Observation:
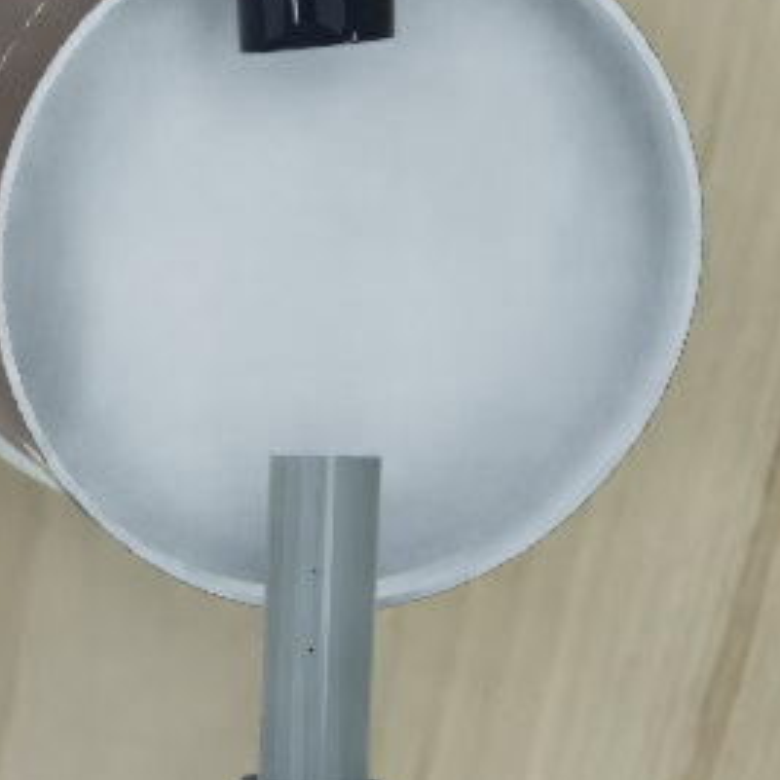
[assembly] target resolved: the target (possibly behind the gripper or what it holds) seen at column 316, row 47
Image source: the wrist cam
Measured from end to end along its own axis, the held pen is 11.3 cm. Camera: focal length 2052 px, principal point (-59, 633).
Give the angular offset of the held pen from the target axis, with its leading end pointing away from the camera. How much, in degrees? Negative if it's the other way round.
11

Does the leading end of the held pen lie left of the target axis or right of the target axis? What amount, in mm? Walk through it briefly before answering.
Leading end at (325, 455), target at (316, 47)
Gap along the axis ≈ 31.6 mm
Pushed straight in, it lands at (302, 49)
Its miss has a component of 14.4 px left
Scale that way ≈ 13.05 px/mm
Offset = 14.4 / 13.05 = 1.1 mm
So: Left, 1.1 mm

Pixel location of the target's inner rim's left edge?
(251, 54)

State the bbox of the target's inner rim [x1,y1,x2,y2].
[251, 40, 383, 54]

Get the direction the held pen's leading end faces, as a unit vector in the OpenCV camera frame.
[0.02, -1.00, -0.09]

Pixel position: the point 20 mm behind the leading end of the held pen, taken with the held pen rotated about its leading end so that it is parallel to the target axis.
(338, 692)
